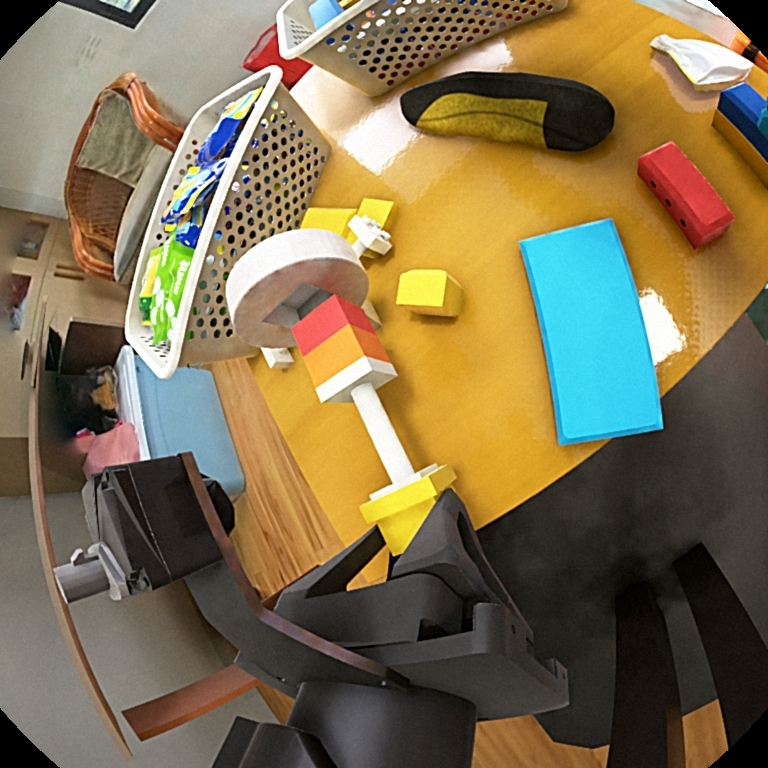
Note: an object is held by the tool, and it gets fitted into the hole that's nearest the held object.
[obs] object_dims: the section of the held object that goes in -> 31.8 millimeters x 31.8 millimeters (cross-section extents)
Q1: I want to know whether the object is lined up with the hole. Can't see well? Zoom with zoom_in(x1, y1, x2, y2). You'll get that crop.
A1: zoom_in(160, 190, 560, 590)
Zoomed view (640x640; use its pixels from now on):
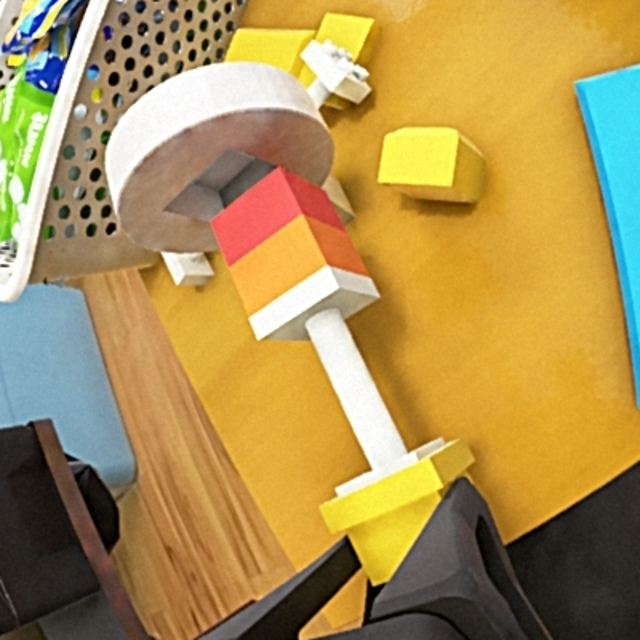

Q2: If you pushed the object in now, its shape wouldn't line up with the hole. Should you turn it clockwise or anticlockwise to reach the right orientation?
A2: Turn it anticlockwise.

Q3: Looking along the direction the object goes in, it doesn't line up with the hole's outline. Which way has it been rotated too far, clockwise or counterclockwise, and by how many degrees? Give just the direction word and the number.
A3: clockwise 5

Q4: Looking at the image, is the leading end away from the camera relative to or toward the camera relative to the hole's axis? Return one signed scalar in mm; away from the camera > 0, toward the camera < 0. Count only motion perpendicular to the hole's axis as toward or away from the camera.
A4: -3.6

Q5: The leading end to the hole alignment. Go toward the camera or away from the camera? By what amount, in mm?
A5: 3.6 mm away

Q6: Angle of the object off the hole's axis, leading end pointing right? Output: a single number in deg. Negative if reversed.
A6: -2

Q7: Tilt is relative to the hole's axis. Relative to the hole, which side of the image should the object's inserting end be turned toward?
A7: Right

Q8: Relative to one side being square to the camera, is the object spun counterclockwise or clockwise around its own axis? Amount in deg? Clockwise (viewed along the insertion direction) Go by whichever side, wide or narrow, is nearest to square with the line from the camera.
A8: 24 degrees counterclockwise

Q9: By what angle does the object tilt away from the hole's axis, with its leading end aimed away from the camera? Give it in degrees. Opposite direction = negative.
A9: -2

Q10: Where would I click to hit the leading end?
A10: (270, 205)

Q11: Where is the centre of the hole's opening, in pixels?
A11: (229, 190)

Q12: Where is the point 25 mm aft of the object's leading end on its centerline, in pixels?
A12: (296, 263)

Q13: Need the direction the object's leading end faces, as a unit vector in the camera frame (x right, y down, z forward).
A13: [-0.43, -0.87, 0.26]

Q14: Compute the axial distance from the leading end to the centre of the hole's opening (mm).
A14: 14.8

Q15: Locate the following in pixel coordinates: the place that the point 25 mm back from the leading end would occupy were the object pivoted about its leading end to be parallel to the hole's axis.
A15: (294, 263)

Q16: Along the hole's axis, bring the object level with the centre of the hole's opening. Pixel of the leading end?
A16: (256, 173)
